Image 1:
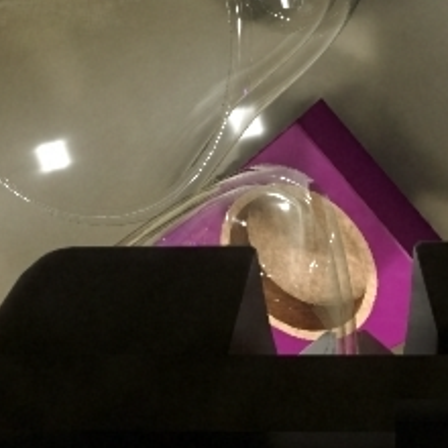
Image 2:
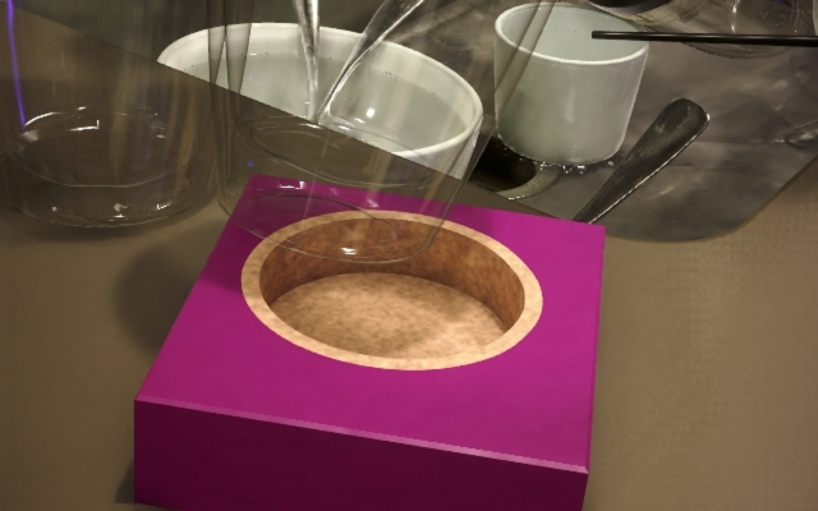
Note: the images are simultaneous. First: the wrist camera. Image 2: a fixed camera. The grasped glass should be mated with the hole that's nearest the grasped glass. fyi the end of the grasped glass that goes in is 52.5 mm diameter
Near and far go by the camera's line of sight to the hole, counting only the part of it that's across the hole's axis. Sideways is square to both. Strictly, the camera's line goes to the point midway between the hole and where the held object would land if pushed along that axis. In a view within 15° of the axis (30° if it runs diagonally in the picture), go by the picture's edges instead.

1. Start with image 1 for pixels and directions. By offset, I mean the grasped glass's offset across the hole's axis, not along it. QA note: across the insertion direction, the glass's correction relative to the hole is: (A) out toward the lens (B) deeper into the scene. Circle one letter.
B
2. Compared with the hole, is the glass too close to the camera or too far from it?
Too close
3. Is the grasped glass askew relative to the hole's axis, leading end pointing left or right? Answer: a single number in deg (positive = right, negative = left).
-9
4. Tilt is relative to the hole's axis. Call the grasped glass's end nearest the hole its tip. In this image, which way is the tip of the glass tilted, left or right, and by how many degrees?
Left, 9 degrees
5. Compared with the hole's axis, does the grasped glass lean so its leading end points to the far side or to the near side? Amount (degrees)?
9 degrees to the far side
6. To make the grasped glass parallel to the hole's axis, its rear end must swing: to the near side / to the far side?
Far side
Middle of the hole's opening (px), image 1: (294, 263)
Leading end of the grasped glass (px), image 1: (274, 221)
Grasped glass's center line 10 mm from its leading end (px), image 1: (267, 236)
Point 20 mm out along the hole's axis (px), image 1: (270, 298)
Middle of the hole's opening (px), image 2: (392, 283)
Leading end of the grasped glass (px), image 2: (322, 225)
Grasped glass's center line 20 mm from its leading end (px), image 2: (342, 137)
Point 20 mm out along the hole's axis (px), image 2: (400, 199)
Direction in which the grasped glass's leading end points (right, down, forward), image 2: [-0.24, 0.91, 0.34]
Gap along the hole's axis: 0.58 cm
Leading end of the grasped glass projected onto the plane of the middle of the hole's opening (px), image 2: (320, 248)
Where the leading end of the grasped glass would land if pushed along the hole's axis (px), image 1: (281, 213)
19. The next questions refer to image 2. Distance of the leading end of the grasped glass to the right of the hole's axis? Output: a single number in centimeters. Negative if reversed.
-1.59
